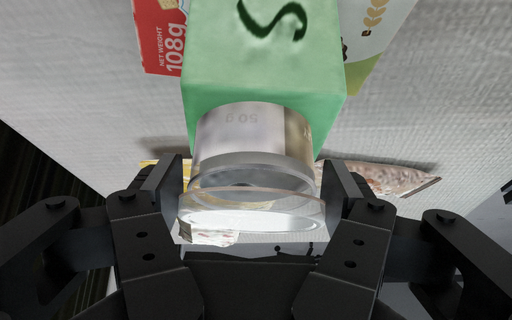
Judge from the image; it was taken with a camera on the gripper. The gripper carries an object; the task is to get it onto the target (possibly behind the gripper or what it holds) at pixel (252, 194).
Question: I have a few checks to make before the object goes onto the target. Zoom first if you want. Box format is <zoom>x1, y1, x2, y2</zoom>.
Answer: <zoom>100, 70, 350, 320</zoom>
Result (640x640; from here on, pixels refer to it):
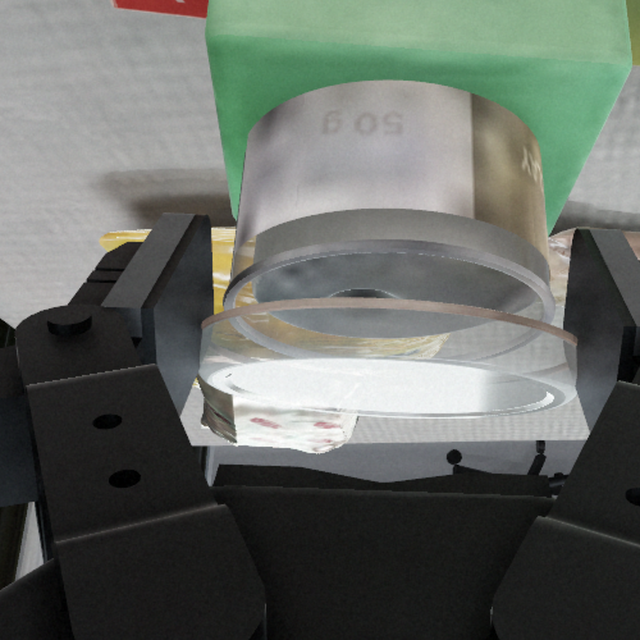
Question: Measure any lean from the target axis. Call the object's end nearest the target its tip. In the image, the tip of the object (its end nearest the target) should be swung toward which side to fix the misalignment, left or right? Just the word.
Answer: left
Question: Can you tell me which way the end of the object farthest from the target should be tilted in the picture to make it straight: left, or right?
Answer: Right
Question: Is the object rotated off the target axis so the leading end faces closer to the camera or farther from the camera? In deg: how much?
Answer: 8° closer
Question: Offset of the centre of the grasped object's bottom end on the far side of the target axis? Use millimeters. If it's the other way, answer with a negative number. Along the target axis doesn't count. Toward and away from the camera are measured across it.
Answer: -10
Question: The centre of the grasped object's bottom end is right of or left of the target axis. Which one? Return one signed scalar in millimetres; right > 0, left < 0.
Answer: 0
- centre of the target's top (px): [389, 319]
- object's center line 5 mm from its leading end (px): [389, 375]
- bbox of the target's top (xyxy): [222, 249, 557, 371]
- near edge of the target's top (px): [390, 248]
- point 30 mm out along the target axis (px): [387, 489]
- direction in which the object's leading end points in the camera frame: [0.05, -0.95, 0.31]
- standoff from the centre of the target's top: 9 mm
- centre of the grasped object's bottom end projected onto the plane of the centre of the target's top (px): [391, 297]
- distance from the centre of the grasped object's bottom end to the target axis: 10 mm
